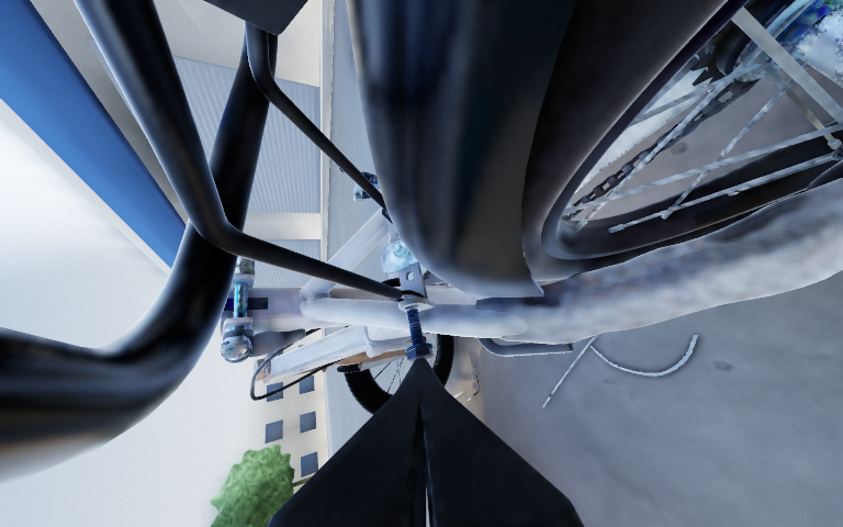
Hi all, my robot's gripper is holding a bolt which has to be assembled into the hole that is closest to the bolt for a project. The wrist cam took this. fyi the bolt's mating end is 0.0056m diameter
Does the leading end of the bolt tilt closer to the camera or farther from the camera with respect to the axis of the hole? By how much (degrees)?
farther, 8°
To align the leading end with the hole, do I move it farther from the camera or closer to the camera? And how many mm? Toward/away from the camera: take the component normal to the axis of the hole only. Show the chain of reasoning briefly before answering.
Leading end at (412, 311), hole at (411, 306)
Gap along the axis ≈ 2.2 mm
Pushed straight in, it lands at (411, 306)
Its miss has a component of 0.2 px closer to the camera
Scale that way ≈ 0.53 px/mm
Offset = 0.2 / 0.53 = 0.4 mm
Final answer: farther, 0.4 mm
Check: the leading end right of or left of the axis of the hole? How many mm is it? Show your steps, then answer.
Leading end at (412, 311), hole at (411, 306)
Gap along the axis ≈ 2.2 mm
Pushed straight in, it lands at (411, 306)
Its miss has a component of 0.5 px left
Scale that way ≈ 2.09 px/mm
Offset = 0.5 / 2.09 = 0.2 mm
Final answer: left, 0.2 mm
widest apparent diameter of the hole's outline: 15 px
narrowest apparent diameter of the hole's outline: 4 px
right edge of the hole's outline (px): (419, 305)
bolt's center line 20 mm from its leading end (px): (420, 354)
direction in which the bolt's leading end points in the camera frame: [-0.19, -0.83, 0.53]
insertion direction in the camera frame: [-0.21, -0.89, 0.41]
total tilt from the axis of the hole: 8°
